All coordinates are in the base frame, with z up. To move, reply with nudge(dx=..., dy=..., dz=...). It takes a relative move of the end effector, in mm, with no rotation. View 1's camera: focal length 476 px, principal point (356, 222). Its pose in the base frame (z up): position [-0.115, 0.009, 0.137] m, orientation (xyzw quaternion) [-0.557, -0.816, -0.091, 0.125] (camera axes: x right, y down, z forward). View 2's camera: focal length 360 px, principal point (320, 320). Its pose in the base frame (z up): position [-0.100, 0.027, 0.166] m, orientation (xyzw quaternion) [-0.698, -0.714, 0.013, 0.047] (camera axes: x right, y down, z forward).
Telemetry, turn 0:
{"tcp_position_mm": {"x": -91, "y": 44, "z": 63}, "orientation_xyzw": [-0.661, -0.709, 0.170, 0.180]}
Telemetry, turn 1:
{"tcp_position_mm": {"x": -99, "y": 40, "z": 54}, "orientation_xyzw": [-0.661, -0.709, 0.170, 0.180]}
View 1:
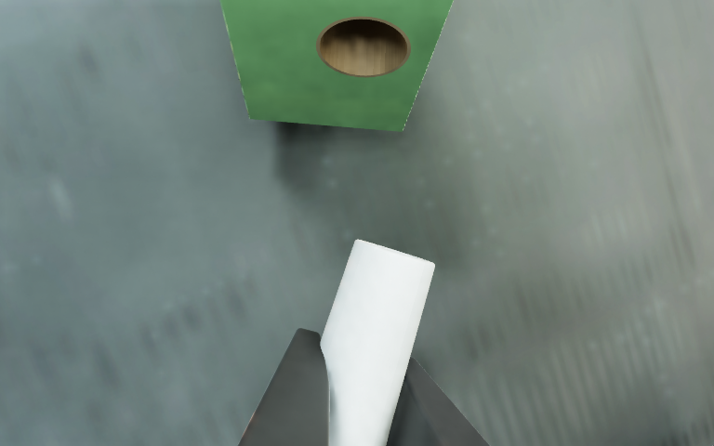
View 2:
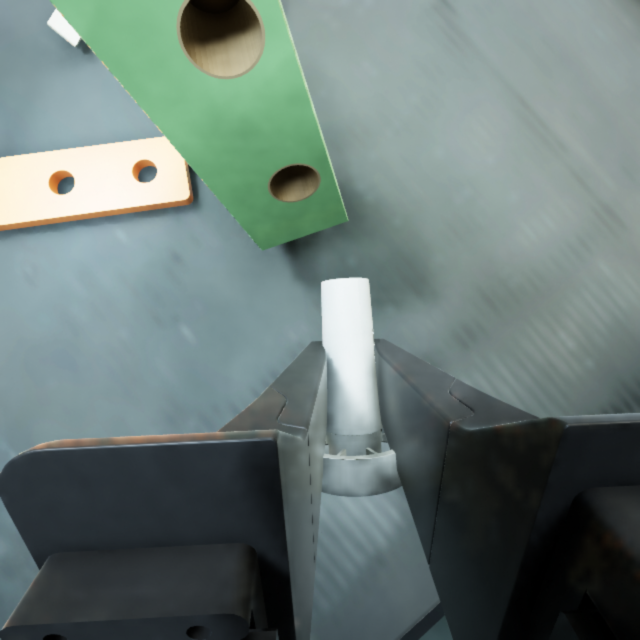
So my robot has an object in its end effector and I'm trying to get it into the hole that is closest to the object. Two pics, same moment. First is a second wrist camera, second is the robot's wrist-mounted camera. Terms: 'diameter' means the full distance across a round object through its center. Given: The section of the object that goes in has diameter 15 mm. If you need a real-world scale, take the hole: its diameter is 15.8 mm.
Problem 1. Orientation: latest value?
[-0.661, -0.709, 0.170, 0.180]
